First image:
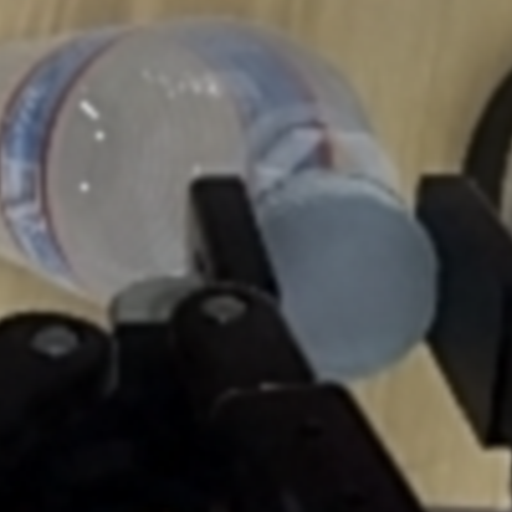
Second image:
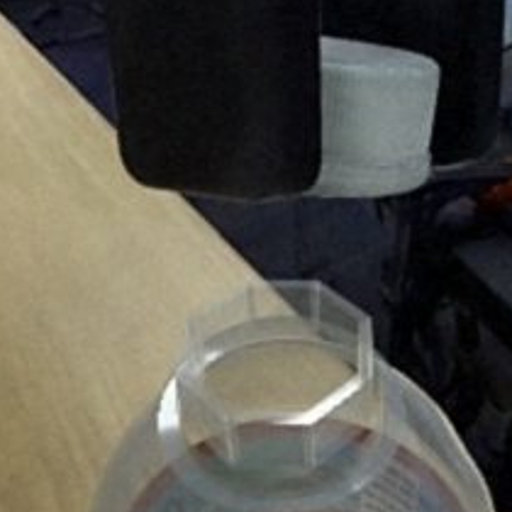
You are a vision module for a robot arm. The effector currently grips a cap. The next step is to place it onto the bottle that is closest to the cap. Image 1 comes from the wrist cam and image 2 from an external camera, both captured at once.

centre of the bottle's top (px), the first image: (340, 199)
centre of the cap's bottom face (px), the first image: (323, 264)
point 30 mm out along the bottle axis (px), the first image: (455, 219)
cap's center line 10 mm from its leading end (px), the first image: (337, 285)
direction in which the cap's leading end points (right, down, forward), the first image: [-0.03, -0.21, 0.98]
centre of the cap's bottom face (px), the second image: (299, 159)
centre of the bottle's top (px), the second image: (275, 344)
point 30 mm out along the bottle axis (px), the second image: (255, 105)
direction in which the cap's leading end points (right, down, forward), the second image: [-0.11, 0.90, 0.41]
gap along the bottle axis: 15.6 mm
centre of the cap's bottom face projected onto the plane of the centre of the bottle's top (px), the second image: (303, 264)
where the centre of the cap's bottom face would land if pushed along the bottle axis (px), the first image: (272, 251)

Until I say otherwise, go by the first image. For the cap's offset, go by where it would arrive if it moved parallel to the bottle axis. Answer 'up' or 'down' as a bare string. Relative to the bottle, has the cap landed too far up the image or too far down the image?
down

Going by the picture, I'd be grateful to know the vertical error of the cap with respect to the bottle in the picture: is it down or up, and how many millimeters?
Down, 10.2 mm

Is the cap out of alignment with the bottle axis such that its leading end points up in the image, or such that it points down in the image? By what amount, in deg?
12 degrees up

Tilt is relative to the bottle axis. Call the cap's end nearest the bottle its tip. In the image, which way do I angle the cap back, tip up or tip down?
Tip down

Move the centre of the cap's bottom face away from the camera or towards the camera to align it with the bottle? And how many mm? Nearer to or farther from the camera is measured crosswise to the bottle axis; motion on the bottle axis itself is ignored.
10.1 mm away

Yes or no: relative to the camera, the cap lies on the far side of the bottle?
No

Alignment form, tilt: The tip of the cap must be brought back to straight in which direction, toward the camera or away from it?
The tip must be brought back 17° toward the camera.
